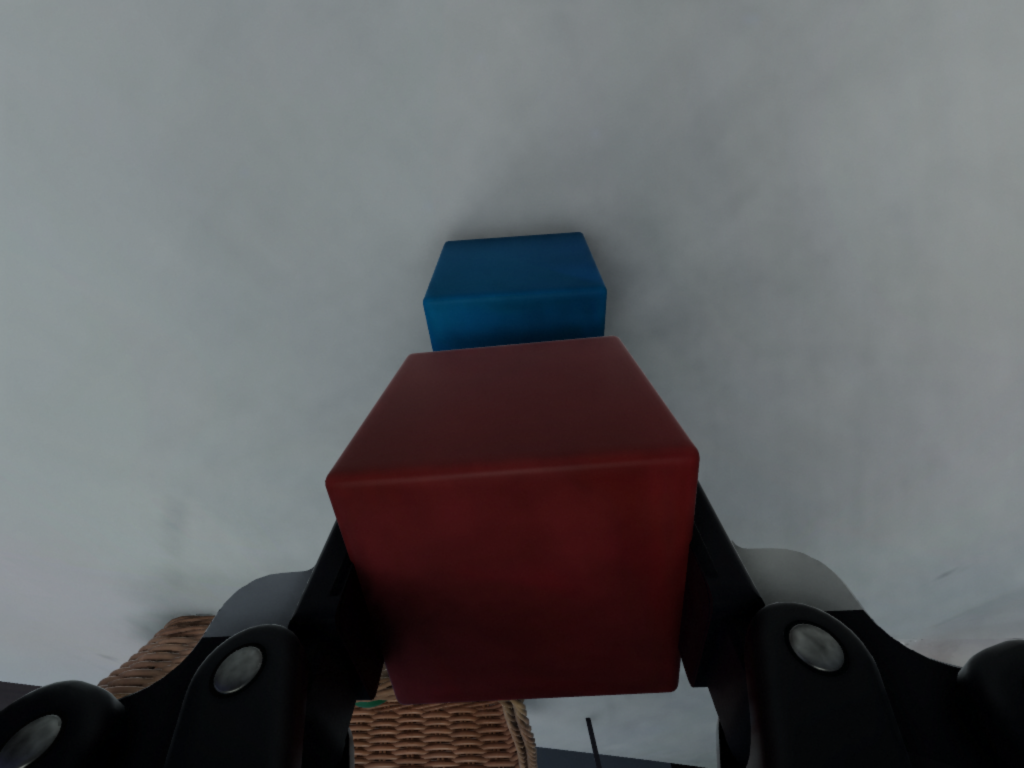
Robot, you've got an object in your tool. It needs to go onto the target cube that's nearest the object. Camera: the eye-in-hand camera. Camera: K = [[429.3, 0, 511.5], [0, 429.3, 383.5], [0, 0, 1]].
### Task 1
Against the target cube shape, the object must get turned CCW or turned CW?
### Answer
CW
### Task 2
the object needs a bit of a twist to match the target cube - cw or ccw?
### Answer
cw
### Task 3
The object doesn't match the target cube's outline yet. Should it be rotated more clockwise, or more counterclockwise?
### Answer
It should be rotated more clockwise.
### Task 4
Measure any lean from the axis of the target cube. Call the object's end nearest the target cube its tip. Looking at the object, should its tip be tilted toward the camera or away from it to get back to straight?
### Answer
toward
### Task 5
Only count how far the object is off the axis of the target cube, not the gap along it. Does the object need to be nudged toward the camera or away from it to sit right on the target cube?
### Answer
Toward it
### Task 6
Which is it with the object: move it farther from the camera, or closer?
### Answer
Move it closer to the camera, 2.3 mm.
